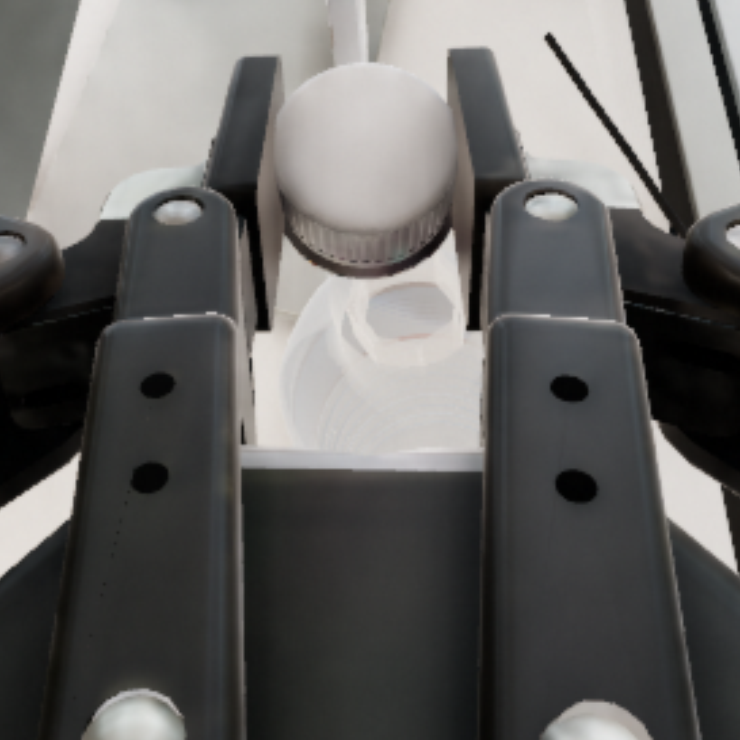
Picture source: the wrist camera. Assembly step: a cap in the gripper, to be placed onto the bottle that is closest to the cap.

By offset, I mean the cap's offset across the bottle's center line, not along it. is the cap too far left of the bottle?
yes
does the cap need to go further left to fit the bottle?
no
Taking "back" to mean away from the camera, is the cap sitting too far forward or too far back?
too far back
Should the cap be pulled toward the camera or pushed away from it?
pulled
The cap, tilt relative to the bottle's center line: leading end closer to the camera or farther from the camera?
farther
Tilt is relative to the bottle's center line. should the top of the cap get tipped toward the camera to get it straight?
no
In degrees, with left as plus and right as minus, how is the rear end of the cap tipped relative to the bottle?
-4°
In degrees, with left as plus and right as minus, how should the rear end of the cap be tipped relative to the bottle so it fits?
+4°
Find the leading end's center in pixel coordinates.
(365, 192)
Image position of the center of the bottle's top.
(406, 294)
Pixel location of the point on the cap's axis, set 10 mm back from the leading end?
(364, 162)
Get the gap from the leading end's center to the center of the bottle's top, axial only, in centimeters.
3.7
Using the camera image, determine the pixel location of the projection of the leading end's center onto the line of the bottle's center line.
(389, 193)
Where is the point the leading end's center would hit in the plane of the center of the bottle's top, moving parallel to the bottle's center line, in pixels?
(385, 292)
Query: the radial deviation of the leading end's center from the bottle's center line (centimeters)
0.4
